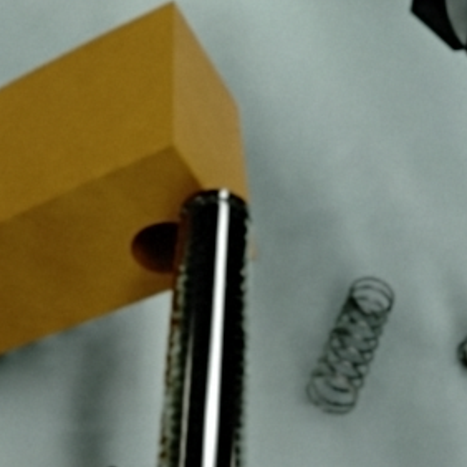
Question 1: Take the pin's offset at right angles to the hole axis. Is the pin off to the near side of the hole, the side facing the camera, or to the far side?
near
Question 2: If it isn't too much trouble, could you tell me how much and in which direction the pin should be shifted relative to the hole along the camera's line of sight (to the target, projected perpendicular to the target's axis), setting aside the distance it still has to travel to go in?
14.6 mm away from the camera
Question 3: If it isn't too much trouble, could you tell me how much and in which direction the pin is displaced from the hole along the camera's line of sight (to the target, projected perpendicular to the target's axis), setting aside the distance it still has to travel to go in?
14.6 mm toward the camera
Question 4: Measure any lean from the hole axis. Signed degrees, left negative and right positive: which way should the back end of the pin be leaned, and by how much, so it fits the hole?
+5°
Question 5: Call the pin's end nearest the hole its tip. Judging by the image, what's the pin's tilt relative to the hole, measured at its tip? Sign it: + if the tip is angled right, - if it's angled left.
5°
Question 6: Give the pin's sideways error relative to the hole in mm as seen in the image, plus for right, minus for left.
+8.7 mm
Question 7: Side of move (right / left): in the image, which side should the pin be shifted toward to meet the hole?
Left
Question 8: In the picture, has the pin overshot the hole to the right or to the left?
It has overshot to the right.
